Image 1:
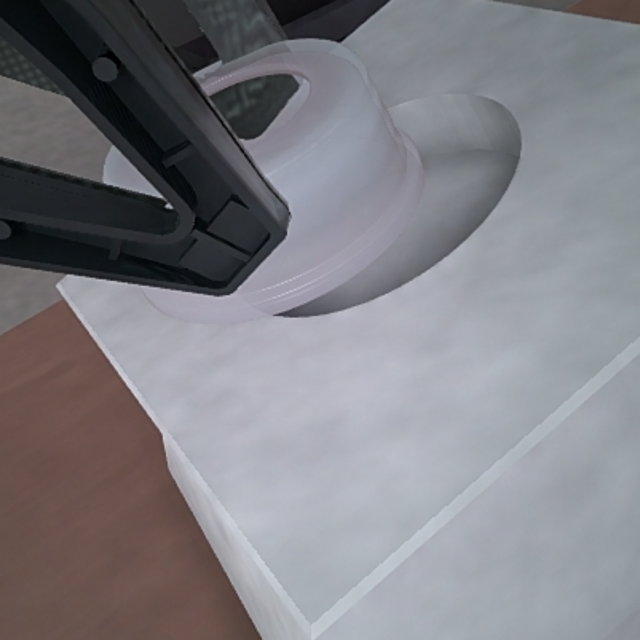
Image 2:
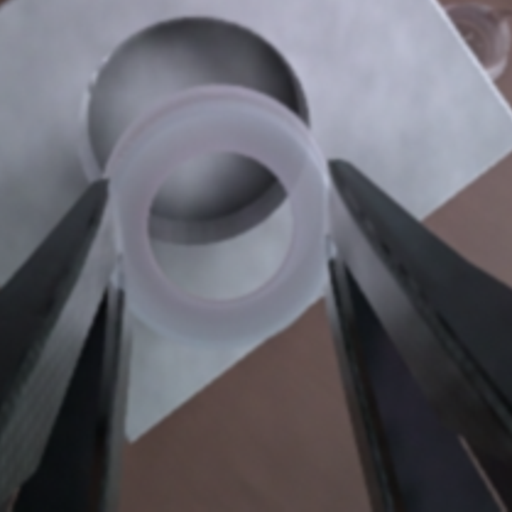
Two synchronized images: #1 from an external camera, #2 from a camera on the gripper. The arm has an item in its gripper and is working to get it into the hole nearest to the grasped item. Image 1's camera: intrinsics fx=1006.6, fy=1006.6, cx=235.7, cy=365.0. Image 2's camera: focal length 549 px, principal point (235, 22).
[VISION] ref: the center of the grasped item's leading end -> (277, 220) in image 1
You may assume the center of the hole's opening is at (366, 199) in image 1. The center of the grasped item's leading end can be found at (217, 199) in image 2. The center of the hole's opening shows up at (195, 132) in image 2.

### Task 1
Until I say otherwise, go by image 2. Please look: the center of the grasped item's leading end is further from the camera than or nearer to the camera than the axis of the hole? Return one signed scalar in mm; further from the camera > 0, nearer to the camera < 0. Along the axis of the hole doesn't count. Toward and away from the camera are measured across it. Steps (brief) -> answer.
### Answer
Image 2: leading end at (217, 199), hole at (195, 132)
Image 1: leading end at (277, 220), hole at (366, 199)
Let g be the gap along the axis, d the offset away from image 2's camera, and s the offset to the right in image 2
s ≈ 2.7 mm
In image 2 it looks 13.0 mm out along the axis: 0.26 g + 0.96 d - 0.04 s = 13.0
In image 1 it looks 4.4 mm out along the axis: 0.86 g + 0.12 d - 0.49 s = 4.4
Solving: g = 4.9 mm, d = 12.3 mm
Answer: 12.3
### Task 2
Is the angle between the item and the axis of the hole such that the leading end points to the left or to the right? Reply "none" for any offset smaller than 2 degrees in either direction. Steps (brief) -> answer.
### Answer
Leading end at (217, 199)
10 mm back along its center line: (219, 213)
If it were straight, that would be at (220, 221)
The difference has a component of 0.5 px to the left
At about 5.71 px/mm, that's 0.5 / 5.71 = 0.1 mm
Its rear end leans asin(0.1 / 10) = 1° that way, so its leading end points to the right
Answer: none
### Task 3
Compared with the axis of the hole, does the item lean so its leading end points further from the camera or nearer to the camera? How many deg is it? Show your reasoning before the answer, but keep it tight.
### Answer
If it were straight, the item would be seen about 22° from end-on
It's seen about 13° from end-on
Its rear end leans 22 - 13 = 9° nearer to the camera, so its leading end points further from the camera
Answer: further, 9 degrees
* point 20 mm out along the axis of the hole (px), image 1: (299, 90)
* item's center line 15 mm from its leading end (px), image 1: (236, 135)
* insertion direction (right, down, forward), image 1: [0.53, 0.64, 0.56]
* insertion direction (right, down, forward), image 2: [-0.09, -0.07, 0.99]
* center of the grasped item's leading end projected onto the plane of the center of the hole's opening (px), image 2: (216, 190)
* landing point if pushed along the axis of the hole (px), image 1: (293, 244)
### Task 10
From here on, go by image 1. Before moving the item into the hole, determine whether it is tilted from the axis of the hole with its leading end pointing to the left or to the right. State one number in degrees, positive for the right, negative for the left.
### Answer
-8
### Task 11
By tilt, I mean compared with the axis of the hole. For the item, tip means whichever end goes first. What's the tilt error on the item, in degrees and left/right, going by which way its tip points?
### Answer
8° left
